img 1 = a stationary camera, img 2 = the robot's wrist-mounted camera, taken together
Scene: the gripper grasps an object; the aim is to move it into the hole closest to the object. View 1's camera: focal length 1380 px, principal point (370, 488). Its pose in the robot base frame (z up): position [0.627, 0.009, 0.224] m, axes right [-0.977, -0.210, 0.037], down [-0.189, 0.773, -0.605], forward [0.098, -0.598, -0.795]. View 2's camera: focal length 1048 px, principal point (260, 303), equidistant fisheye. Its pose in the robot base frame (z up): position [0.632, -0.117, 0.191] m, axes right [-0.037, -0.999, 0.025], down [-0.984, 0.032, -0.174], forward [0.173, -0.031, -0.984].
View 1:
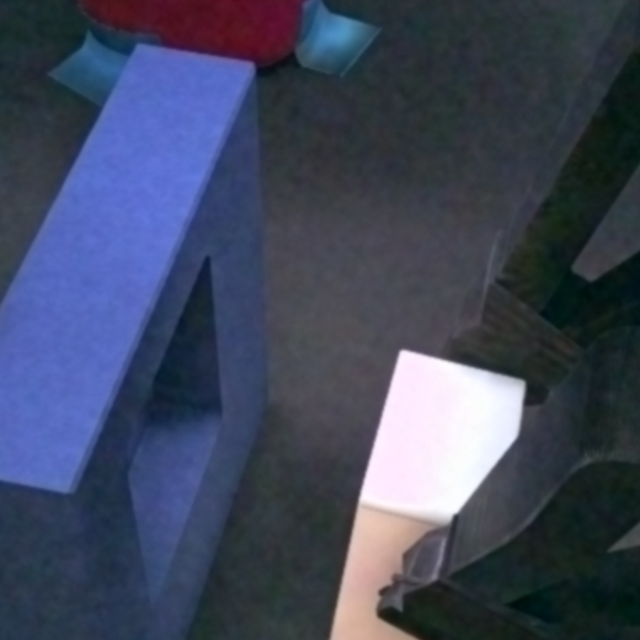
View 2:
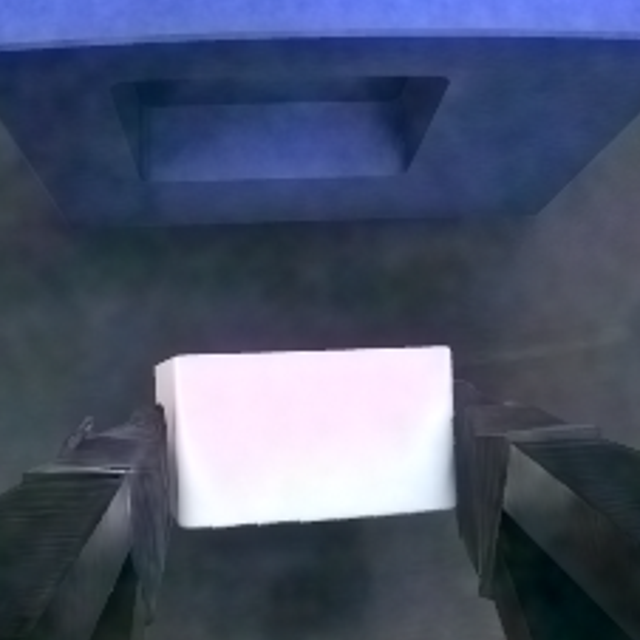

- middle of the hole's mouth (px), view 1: (180, 433)
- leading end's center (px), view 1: (364, 496)
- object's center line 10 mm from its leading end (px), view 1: (423, 511)
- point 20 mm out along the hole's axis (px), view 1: (300, 457)
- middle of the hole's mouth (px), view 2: (277, 134)
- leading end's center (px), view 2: (290, 356)
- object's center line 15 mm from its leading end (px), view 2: (295, 461)
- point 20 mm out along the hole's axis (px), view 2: (283, 273)
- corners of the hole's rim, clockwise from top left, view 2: (107, 82), (455, 73), (404, 175), (141, 183)
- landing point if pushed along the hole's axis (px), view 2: (282, 153)
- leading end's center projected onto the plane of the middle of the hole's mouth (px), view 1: (185, 461)

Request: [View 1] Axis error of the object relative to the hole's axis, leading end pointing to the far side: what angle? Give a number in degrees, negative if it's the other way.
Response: -4

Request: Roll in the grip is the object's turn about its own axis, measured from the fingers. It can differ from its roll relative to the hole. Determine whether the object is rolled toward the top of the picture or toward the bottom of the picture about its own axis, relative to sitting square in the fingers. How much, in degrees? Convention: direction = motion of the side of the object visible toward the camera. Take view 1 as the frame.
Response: 9° up

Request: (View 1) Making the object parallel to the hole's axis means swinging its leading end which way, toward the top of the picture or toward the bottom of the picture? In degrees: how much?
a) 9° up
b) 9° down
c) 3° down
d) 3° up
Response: c

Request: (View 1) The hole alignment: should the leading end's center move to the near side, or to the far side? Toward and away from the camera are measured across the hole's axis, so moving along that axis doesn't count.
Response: near side

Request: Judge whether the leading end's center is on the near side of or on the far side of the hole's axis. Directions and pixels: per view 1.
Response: far side

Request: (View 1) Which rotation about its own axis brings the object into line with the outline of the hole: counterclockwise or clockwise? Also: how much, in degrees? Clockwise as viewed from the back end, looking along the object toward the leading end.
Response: 8° counterclockwise
